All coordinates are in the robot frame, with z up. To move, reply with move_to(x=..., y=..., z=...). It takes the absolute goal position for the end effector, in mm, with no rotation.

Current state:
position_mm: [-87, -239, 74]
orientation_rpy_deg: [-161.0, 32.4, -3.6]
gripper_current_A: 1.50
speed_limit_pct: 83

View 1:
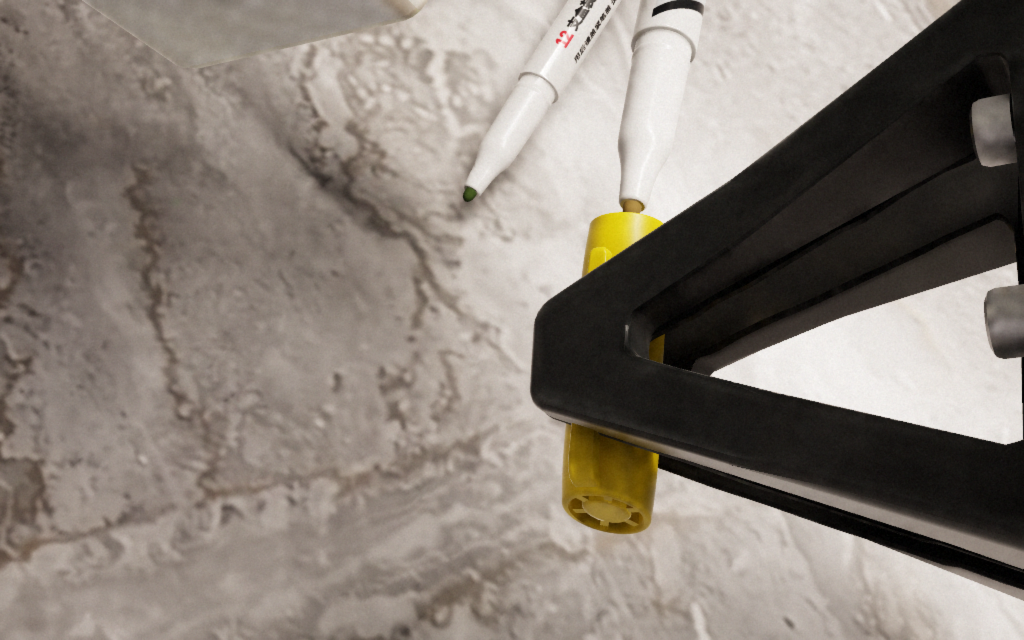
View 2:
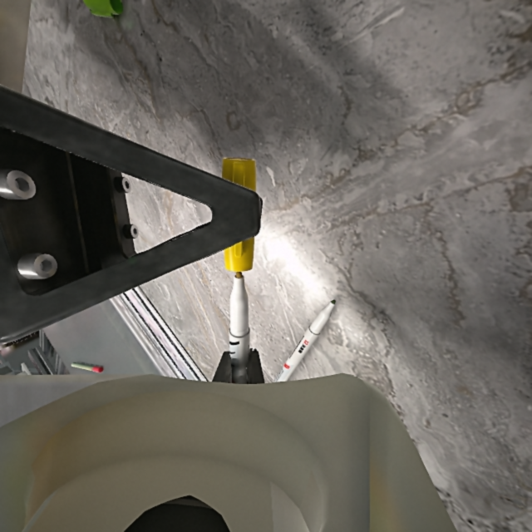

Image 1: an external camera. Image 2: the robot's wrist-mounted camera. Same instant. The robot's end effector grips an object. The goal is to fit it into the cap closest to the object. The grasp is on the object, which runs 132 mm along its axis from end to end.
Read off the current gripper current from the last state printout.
1.50 A

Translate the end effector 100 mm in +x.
move_to(x=13, y=-239, z=74)
